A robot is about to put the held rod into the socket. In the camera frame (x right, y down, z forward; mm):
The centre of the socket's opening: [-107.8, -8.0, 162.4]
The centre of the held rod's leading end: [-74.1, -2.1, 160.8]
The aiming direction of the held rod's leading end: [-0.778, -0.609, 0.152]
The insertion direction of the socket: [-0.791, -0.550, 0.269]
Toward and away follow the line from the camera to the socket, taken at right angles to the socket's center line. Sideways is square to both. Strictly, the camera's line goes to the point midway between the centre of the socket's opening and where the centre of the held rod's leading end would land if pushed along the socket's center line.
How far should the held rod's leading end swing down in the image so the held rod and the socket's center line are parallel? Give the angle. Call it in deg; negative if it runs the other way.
1
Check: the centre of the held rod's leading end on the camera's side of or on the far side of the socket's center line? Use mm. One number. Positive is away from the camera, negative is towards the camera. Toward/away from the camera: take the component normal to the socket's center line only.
1.6
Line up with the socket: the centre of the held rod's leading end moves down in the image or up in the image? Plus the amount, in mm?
Down, 15.8 mm
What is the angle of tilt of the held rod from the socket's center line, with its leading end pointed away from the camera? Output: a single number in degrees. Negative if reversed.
-7
